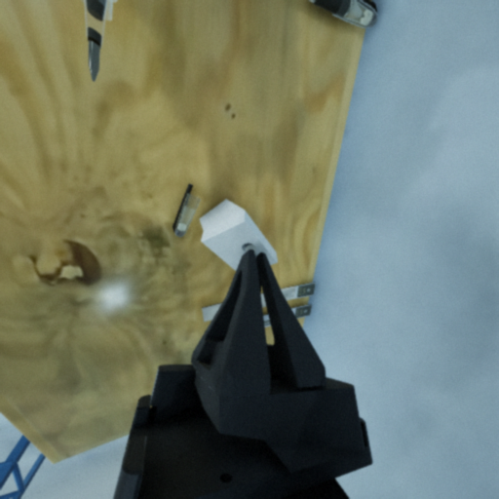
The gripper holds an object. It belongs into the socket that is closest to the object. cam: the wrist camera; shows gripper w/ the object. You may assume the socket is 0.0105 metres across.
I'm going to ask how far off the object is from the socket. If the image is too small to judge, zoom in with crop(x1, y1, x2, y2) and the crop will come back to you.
crop(190, 200, 290, 300)
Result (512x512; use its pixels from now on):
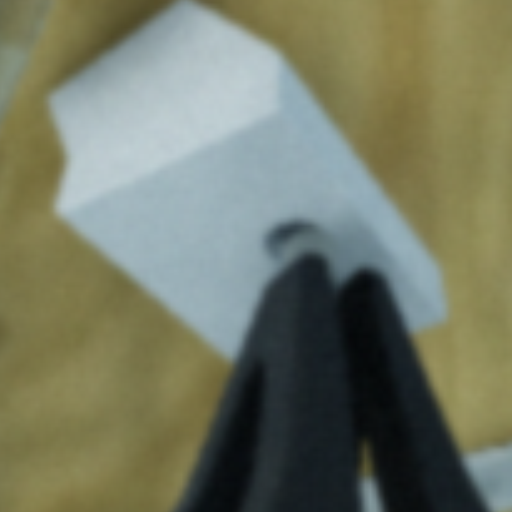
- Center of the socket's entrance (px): (297, 243)
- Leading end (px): (311, 251)
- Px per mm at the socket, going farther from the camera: 4.2
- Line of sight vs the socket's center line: 48.3°
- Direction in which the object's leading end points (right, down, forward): [-0.13, -0.57, 0.81]
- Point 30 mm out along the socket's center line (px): (297, 410)
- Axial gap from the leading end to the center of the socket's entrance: 2 mm
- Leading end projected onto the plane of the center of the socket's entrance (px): (311, 243)
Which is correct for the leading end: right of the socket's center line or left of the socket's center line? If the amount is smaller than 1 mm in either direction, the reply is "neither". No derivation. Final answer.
Right
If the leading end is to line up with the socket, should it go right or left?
Left
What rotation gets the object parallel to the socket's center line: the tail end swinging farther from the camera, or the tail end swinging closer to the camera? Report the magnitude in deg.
Unclear from this view: somewhere between 0.0° and 29.0° farther. I'd look again from closer, or from another side.
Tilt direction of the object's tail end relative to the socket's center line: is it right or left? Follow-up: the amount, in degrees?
Unclear from this view: somewhere between 12.0° left and 16.0° right. A closer look or another angle would help.
